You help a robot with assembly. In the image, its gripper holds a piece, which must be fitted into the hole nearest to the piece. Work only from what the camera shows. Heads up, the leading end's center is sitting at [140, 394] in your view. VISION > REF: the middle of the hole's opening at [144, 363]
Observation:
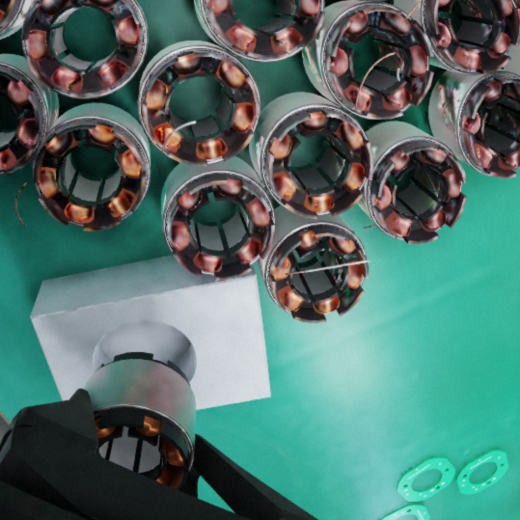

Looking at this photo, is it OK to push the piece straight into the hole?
No. Swing the piece's rear end 4.2° to the right, pivoting on its leading end. Shift the piece 1.3 mm to the right and 6.4 mm further from the camera. Then push it straight in.

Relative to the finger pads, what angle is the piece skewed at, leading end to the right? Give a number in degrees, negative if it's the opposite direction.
+0.4

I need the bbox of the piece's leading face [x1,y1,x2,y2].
[89, 351, 191, 432]

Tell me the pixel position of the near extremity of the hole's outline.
[145, 319]

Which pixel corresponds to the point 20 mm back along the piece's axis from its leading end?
[135, 427]

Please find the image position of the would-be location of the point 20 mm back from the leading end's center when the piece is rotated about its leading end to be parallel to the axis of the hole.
[139, 428]

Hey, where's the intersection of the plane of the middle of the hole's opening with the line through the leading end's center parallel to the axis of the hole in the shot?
[141, 351]
